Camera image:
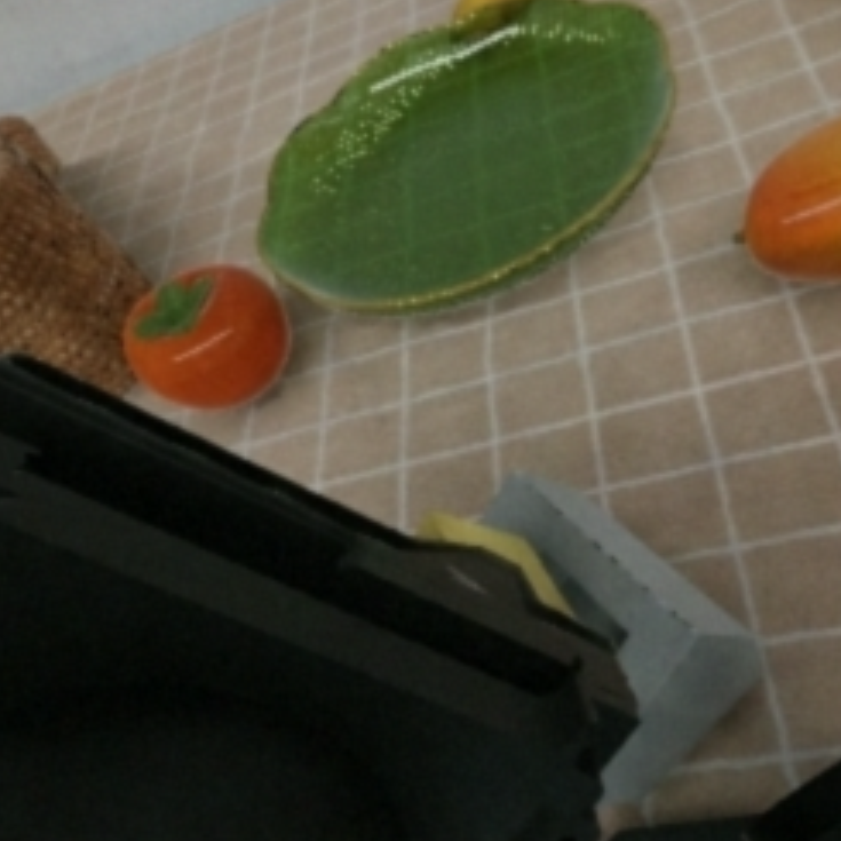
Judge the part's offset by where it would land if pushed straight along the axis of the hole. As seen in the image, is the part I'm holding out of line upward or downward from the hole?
upward
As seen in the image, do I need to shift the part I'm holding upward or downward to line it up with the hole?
downward
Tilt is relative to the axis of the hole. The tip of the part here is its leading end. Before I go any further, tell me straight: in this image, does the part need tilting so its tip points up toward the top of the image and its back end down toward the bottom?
Yes
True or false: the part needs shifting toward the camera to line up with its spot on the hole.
True
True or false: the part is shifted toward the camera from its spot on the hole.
False
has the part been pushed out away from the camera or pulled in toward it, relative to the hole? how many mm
pushed out away from the camera, 2.5 mm
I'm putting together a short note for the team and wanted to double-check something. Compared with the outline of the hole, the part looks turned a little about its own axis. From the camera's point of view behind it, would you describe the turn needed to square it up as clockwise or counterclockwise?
Counterclockwise
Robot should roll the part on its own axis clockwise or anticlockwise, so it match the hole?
anticlockwise
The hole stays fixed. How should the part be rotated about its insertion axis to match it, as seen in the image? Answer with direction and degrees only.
counterclockwise 3.3 degrees
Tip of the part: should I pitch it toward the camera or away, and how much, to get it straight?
Away, 11.0°
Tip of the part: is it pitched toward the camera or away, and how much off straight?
Toward, 11.0°
